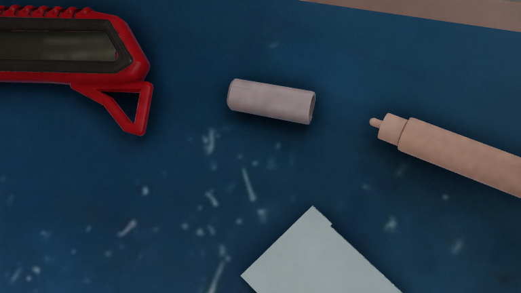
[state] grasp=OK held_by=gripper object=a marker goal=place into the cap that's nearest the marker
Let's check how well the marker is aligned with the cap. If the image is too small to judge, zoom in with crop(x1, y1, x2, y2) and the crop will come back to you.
crop(260, 10, 500, 250)
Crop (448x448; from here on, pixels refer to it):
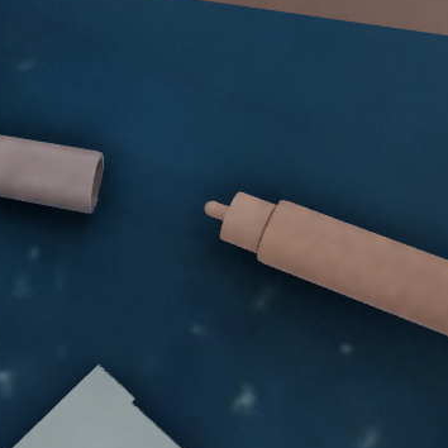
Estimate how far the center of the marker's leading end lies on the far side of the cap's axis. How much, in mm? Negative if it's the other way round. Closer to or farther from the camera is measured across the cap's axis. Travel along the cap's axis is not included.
-2
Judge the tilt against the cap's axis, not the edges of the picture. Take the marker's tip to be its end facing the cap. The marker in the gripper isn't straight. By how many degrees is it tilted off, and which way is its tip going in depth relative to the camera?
11°, tip away from the camera
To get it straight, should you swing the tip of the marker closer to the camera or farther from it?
closer
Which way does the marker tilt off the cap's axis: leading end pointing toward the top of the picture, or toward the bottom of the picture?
Up
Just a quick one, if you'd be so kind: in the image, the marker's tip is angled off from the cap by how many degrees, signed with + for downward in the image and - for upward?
-11°
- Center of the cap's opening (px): (96, 183)
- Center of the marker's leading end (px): (205, 205)
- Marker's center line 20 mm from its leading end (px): (314, 247)
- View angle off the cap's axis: 82°
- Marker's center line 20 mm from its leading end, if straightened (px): (320, 226)
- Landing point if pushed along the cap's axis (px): (94, 186)
